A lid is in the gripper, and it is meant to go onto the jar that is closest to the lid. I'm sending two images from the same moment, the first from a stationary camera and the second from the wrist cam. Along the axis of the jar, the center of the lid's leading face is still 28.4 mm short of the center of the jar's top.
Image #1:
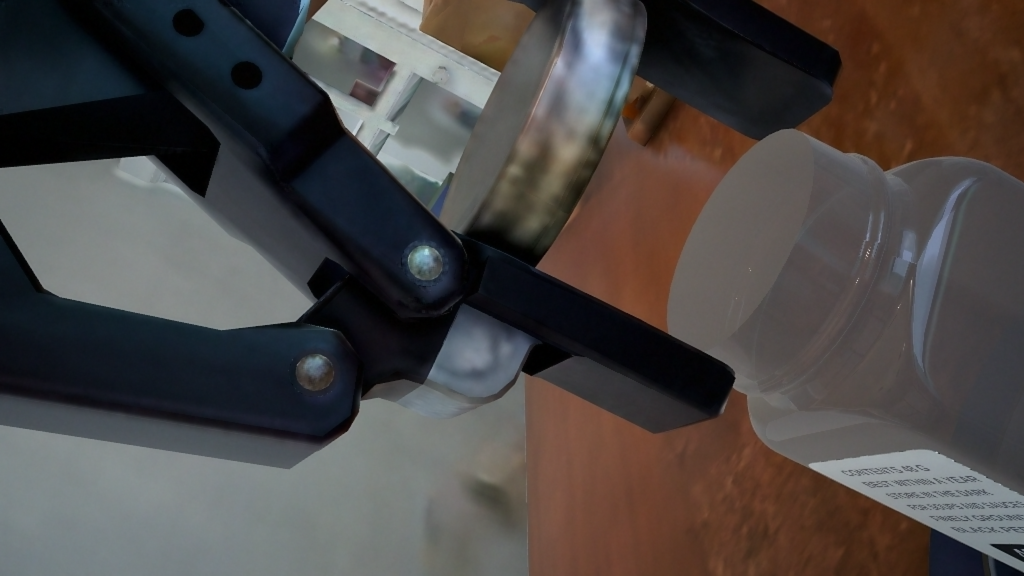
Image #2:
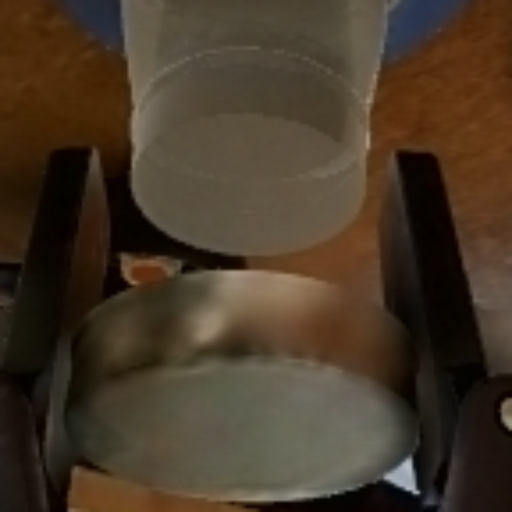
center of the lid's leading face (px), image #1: [567, 149]
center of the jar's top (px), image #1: [735, 239]
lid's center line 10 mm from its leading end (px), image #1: [504, 117]
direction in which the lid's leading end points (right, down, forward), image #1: [0.89, 0.42, 0.20]
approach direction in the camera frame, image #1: [0.87, 0.43, 0.25]
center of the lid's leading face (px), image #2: [244, 364]
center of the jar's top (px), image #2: [247, 194]
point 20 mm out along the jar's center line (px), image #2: [242, 309]
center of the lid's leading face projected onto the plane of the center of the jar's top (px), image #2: [251, 193]
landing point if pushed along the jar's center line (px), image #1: [734, 237]
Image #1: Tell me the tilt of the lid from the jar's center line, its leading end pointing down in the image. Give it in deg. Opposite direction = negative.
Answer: -1
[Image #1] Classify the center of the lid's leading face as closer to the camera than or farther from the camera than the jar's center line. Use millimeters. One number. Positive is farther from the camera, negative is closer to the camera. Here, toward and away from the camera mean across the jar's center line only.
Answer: 0.6
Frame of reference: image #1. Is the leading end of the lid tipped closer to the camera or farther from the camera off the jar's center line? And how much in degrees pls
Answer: closer, 3°
